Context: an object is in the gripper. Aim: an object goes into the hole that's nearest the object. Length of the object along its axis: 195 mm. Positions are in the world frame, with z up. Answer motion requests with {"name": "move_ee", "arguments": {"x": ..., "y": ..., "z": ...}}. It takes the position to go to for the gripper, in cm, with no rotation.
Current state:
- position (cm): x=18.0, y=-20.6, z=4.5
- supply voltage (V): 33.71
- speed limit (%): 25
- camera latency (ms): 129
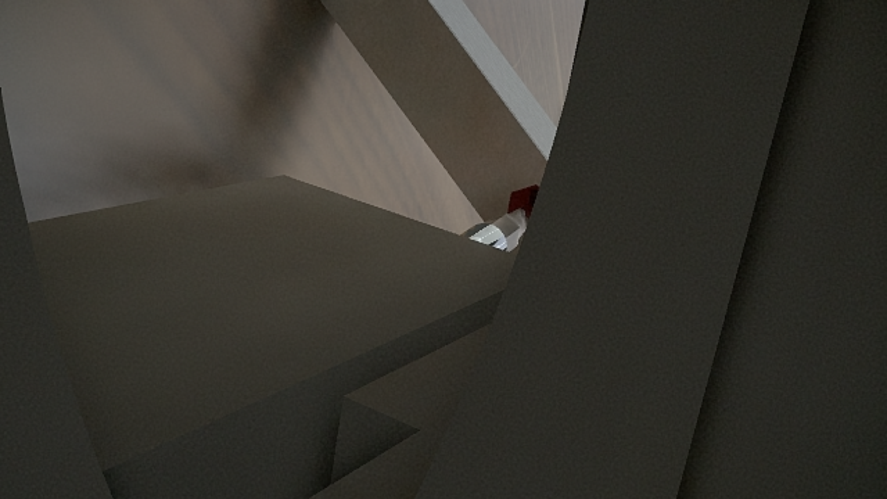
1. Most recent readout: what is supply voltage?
33.71 V

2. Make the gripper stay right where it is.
{"name": "move_ee", "arguments": {"x": 18.0, "y": -20.6, "z": 4.5}}
